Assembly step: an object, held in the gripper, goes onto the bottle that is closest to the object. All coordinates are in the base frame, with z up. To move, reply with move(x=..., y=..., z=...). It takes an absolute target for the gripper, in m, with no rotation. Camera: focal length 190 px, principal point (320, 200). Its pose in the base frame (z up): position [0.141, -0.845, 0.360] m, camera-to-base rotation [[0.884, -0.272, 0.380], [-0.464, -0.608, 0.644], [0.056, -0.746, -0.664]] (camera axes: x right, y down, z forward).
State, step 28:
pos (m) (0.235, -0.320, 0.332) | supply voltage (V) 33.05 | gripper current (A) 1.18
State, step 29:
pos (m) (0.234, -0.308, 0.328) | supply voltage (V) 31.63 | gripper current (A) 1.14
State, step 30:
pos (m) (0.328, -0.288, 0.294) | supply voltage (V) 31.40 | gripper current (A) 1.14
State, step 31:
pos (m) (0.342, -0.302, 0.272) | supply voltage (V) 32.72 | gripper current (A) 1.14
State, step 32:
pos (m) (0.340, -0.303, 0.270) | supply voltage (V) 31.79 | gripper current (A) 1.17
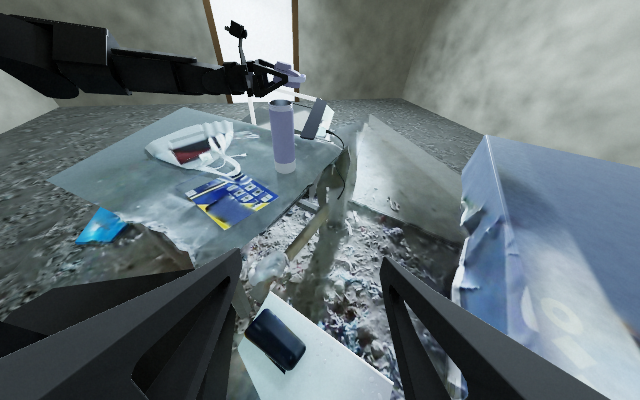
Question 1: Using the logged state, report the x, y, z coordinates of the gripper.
(0.340, -0.303, 0.270)
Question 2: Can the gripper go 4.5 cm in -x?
move(x=0.295, y=-0.303, z=0.270)
